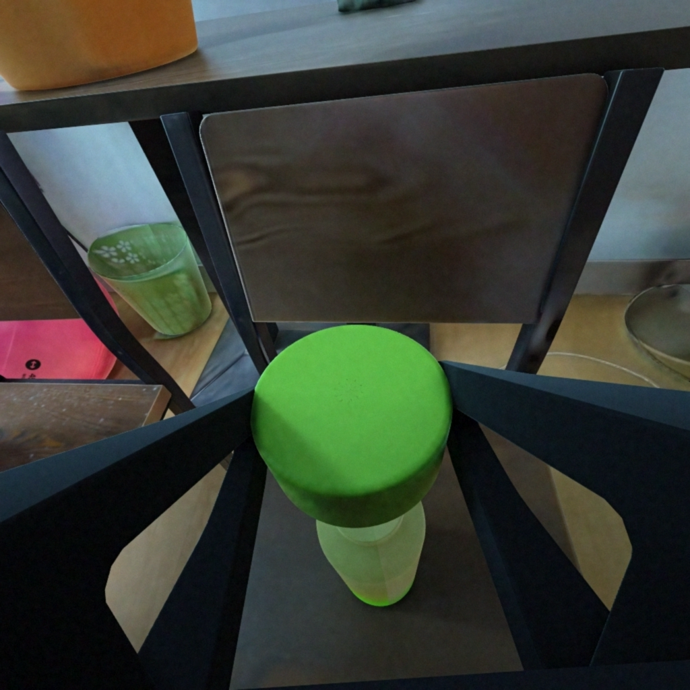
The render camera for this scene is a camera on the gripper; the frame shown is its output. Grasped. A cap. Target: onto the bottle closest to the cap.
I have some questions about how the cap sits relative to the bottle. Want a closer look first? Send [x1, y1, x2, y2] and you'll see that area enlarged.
[180, 270, 560, 650]
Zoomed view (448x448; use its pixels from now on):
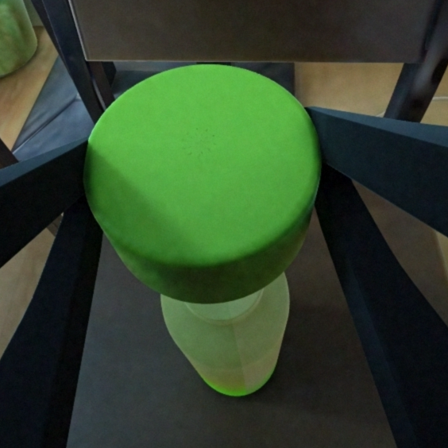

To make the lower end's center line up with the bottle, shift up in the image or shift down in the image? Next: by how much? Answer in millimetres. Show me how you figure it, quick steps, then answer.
Lower end at (207, 195), bottle at (219, 270)
Gap along the axis ≈ 106.4 mm
Pushed straight on, it lands at (228, 302)
Its miss has a component of 33.0 px down in the image
Scale that way ≈ 2.38 px/mm
Offset = 33.0 / 2.38 = 13.9 mm
=> Up, 13.9 mm

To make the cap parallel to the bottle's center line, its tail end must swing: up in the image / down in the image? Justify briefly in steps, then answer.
Lower end at (207, 195)
20 mm back along its center line: (199, 148)
If it were straight, that would be at (198, 152)
The difference has a component of 4.0 px up in the image
At about 4.19 px/mm, that's 4.0 / 4.19 = 1.0 mm
Its tail end leans asin(1.0 / 20) = 3° that way, so its lower end points down in the image
=> Down

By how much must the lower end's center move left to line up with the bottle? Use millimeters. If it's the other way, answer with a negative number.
+3.1

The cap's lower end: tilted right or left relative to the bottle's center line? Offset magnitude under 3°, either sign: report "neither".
neither
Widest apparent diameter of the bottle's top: 95 px
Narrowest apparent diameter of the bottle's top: 89 px
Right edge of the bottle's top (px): (264, 268)
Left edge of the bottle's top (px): (175, 271)
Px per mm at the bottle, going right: 2.1
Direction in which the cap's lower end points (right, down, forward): [0.10, 0.69, 0.72]
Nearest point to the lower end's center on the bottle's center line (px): (194, 147)
